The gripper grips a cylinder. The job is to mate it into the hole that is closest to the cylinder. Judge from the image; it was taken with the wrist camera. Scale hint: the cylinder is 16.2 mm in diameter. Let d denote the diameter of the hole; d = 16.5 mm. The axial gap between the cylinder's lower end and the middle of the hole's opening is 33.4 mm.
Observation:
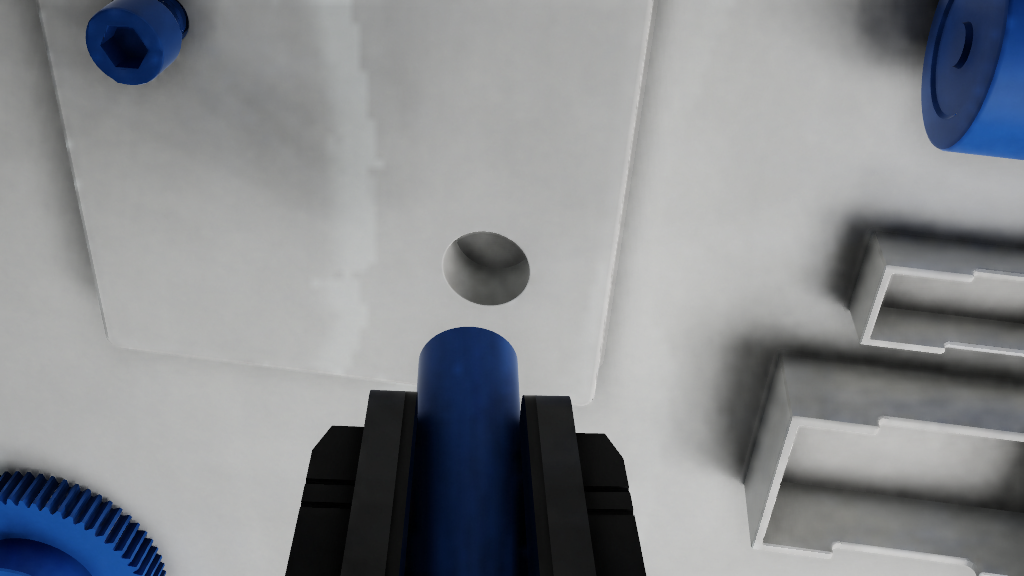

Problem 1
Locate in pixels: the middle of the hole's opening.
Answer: [485, 269]
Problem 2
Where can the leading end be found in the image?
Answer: [468, 362]
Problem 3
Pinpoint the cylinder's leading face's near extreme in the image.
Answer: [477, 325]
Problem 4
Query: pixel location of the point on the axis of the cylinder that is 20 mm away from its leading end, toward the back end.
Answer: [467, 453]
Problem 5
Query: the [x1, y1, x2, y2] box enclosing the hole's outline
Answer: [442, 232, 528, 305]
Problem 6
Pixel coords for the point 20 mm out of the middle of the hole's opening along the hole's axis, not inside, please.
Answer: [470, 330]
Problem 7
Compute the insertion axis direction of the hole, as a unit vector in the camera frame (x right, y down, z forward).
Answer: [0.12, -0.55, 0.82]
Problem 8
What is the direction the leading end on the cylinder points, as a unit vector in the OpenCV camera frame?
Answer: [-0.03, -0.61, 0.79]
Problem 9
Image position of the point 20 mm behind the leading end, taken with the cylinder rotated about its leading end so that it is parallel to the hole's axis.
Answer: [447, 446]
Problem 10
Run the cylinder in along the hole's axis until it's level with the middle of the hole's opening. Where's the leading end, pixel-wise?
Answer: [494, 254]
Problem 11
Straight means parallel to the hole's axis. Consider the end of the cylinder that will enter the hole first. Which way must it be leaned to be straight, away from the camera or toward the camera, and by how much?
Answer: Away from the camera, 2°
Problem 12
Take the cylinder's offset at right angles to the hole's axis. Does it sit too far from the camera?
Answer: No.
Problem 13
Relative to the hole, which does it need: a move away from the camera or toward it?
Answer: away
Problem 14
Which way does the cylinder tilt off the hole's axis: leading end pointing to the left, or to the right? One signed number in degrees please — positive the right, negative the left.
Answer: -9
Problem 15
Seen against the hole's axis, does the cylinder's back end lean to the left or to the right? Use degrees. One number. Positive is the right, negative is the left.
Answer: 9
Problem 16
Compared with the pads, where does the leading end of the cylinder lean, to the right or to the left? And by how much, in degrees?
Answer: 0 deg
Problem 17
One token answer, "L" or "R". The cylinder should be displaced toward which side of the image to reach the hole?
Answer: L
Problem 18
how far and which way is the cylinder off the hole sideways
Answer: 1 mm right
